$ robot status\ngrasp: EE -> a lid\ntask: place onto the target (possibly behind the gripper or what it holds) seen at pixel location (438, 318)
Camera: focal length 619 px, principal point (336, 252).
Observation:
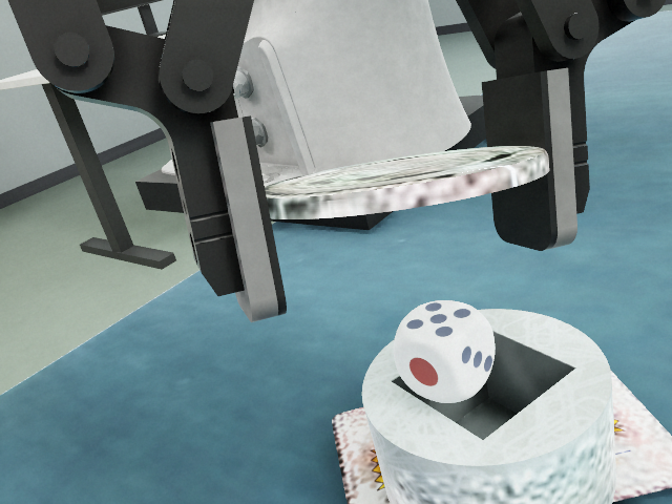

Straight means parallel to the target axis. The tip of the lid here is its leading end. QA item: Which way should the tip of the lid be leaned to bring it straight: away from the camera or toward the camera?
The tip should be leaned 13° away from the camera.
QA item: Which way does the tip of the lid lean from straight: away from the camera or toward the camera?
The tip leans 13° toward the camera.
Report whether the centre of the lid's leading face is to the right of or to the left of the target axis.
Left
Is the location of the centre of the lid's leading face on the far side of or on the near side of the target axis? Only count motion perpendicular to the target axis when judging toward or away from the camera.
Far side
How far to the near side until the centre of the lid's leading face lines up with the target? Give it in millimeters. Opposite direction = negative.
+1
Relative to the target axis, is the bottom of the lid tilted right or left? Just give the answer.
Left
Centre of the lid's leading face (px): (397, 187)
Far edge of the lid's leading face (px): (394, 173)
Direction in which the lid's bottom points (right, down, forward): [0.16, 0.97, 0.21]
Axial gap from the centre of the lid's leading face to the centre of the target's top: 32 mm
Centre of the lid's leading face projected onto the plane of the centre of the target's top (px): (423, 317)
